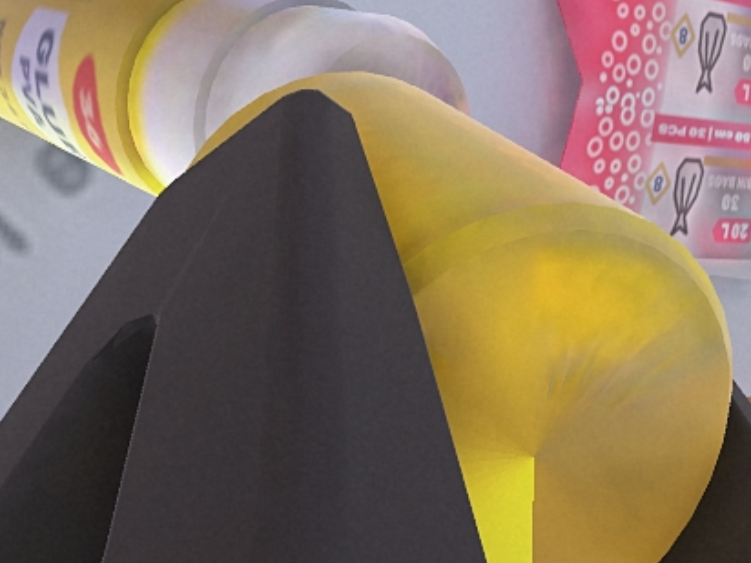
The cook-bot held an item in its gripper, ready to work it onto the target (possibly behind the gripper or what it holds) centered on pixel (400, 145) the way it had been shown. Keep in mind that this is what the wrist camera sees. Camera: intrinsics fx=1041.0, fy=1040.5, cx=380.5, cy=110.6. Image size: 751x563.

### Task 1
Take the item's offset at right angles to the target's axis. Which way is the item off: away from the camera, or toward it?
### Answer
toward

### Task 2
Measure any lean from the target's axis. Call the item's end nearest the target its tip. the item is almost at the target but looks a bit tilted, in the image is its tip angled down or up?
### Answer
its tip is angled up.

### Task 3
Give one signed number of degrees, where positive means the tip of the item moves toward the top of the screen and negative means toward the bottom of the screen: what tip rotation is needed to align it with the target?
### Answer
-11

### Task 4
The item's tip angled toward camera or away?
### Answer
away

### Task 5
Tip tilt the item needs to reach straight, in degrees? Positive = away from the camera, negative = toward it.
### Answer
-11°

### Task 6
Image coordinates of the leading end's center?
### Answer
(336, 241)

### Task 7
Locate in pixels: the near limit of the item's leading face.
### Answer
(178, 183)

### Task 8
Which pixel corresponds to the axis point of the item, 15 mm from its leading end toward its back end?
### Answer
(418, 330)

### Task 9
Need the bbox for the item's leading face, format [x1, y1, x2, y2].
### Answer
[162, 71, 489, 397]

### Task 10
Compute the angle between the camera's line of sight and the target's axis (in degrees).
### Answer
39

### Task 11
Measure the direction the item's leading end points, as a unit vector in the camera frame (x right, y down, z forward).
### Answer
[-0.37, -0.25, 0.89]

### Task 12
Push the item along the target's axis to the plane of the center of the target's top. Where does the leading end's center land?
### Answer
(308, 229)

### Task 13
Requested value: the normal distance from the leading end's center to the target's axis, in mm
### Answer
10.4
